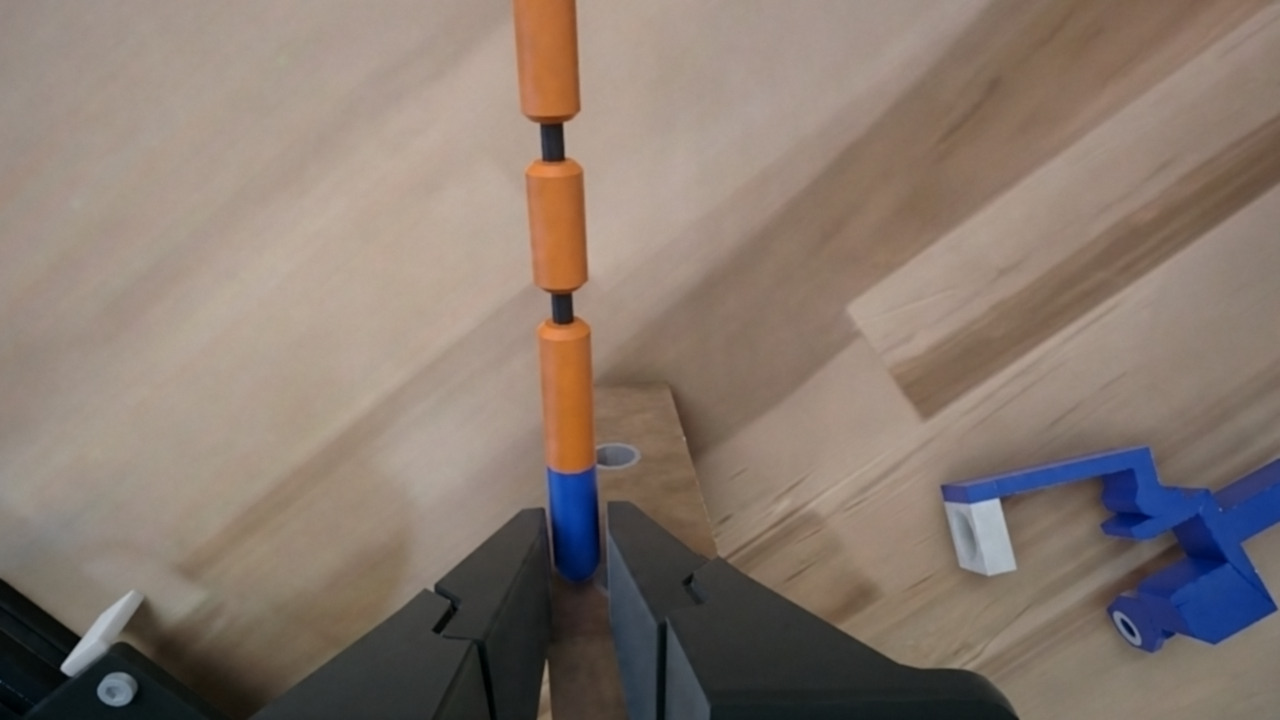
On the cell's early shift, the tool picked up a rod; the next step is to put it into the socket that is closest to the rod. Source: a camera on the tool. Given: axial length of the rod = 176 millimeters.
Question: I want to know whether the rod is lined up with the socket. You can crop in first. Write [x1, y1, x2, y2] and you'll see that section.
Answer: [430, 410, 680, 660]
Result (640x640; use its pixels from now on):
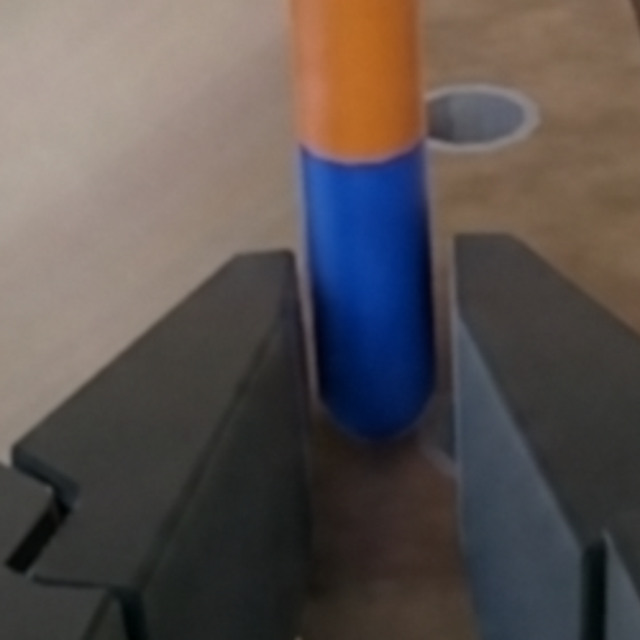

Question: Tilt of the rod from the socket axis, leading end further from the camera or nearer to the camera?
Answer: further

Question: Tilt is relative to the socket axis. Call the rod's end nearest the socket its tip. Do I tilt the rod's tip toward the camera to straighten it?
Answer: Yes.

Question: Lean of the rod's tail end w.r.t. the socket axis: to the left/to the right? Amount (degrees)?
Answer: 0 degrees

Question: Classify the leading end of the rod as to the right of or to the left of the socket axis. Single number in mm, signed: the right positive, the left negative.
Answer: -9

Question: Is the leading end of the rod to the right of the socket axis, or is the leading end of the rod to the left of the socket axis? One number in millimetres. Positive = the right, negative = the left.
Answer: -9
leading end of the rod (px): [380, 428]
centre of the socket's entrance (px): [507, 430]
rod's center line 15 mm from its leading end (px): [369, 244]
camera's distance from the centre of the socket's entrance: 15.6 cm
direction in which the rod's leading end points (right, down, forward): [0.02, 0.90, 0.44]
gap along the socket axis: 1 mm
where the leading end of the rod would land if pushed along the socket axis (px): [380, 438]
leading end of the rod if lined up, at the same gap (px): [507, 419]
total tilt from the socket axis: 4 degrees
